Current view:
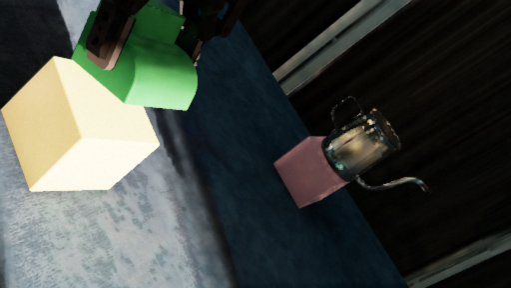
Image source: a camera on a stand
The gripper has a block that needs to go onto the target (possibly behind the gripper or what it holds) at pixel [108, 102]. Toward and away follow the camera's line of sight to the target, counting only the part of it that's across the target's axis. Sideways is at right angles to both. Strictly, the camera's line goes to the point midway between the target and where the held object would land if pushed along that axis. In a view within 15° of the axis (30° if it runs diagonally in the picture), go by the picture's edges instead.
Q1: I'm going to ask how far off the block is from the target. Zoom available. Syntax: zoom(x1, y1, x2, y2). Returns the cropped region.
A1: zoom(10, 0, 220, 210)
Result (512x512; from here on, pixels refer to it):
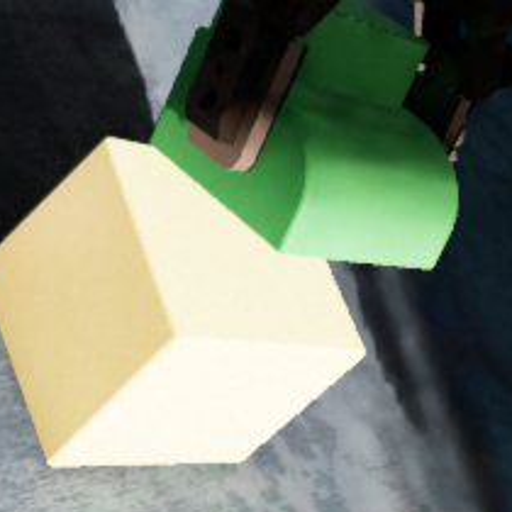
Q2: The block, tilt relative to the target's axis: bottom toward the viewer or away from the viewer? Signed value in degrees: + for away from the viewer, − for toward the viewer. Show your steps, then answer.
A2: If it were straight, the block would be seen about 58° from end-on
It's seen about 74° from end-on
Its tail end leans 74 - 58 = 16° away from the viewer, so its bottom points toward the viewer
Answer: -16
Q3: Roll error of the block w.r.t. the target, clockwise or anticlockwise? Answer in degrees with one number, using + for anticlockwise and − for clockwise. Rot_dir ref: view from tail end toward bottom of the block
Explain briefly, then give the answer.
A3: Across its bottom, its midline runs from (229, 158) to (366, 264)
Matched to the target, that would run from (234, 159) to (361, 264)
So it's rolled about 4° anticlockwise
Answer: 4
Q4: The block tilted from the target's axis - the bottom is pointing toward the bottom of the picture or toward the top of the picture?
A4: Down
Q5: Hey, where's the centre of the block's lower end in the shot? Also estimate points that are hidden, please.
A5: (295, 209)
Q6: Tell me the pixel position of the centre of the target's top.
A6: (241, 248)
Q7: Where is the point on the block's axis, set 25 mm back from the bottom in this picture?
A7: (331, 133)
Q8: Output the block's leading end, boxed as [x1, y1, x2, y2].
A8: [136, 140, 439, 271]
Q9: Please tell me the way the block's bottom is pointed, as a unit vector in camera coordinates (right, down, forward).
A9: [-0.48, 0.84, 0.26]
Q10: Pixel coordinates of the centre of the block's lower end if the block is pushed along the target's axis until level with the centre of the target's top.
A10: (244, 257)
